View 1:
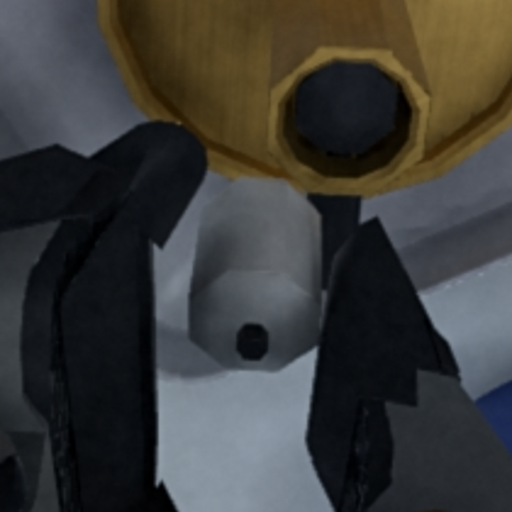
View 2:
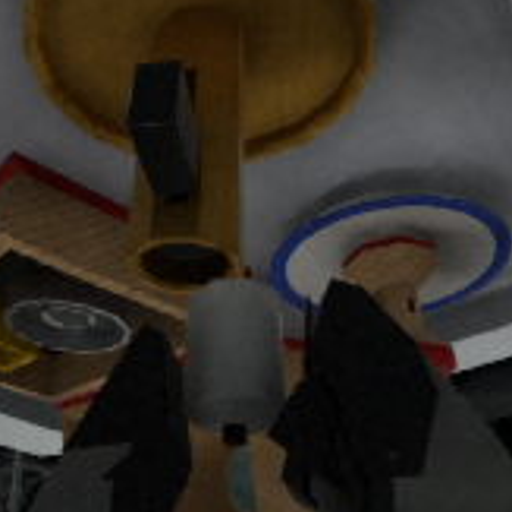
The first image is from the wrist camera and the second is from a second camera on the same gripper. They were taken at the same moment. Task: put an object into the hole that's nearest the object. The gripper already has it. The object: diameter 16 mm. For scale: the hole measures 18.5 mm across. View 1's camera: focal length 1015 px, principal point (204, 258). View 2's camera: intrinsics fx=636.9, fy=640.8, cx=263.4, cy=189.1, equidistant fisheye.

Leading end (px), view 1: (260, 219)
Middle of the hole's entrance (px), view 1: (347, 124)
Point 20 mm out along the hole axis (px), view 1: (353, 191)
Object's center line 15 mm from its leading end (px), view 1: (256, 287)
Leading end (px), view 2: (235, 299)
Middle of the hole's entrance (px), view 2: (185, 268)
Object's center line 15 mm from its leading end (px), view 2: (234, 376)
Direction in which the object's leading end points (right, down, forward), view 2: [-0.02, -0.76, 0.65]
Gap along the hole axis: 12.1 mm
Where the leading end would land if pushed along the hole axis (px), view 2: (235, 241)
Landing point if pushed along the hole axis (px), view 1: (262, 179)
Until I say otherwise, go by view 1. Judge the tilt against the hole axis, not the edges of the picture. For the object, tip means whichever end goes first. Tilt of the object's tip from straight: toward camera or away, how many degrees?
Toward, 5°
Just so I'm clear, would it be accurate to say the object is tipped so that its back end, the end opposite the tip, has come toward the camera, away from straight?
No
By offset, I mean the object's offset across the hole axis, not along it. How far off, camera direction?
8.5 mm too far from the camera.
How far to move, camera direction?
8.5 mm toward the camera.
